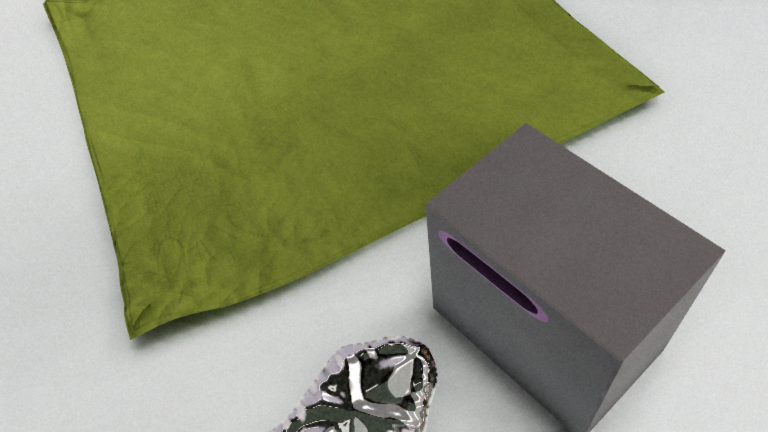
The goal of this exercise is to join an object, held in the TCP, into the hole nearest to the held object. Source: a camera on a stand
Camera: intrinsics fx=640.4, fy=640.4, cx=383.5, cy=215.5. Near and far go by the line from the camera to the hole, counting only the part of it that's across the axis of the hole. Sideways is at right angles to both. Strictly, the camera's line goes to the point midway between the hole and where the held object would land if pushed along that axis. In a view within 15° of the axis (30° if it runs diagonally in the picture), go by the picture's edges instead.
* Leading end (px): (425, 346)
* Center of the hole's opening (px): (490, 274)
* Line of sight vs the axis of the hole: 67 degrees
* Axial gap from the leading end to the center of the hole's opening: 22.2 mm
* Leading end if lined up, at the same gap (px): (418, 338)
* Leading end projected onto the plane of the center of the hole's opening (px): (496, 281)
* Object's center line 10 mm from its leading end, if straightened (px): (390, 378)
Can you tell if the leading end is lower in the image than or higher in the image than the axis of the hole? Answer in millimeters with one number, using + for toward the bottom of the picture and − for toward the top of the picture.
2.2
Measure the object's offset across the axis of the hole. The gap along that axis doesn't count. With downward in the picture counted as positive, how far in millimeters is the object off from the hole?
+2.2 mm
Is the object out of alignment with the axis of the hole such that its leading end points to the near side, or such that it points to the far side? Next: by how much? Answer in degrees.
Near side, 1 degree
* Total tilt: 2 degrees
